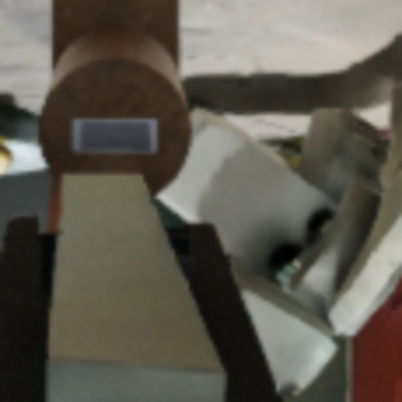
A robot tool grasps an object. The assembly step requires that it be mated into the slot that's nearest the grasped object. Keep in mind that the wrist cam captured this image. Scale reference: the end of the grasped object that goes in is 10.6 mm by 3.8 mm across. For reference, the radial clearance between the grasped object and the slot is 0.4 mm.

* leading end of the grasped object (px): [101, 188]
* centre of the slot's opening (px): [114, 135]
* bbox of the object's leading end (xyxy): [61, 172, 141, 204]
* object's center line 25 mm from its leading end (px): [112, 259]
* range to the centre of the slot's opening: 15.4 cm
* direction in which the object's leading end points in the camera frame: [-0.05, -0.29, 0.96]

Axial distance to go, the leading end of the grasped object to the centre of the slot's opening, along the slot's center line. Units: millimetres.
Unclear when looking along the axis: roughly 27 to 44 mm. A side view would help.
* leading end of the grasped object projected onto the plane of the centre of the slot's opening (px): [105, 115]

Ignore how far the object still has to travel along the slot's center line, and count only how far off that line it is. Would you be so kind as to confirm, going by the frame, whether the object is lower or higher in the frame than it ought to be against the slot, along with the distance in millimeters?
Higher, 3.2 mm

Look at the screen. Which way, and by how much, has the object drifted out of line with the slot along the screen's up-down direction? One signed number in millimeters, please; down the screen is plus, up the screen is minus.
-3.2 mm

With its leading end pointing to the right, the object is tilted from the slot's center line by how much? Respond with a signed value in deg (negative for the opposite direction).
-3

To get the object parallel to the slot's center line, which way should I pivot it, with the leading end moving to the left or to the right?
right

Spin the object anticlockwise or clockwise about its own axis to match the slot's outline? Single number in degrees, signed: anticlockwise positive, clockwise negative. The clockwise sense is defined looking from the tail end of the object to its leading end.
1

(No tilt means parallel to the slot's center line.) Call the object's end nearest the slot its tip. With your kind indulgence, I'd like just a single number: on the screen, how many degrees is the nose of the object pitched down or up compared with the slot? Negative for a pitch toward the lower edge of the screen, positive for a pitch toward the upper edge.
-2°

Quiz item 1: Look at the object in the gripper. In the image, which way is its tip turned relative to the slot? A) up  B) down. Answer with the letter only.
B
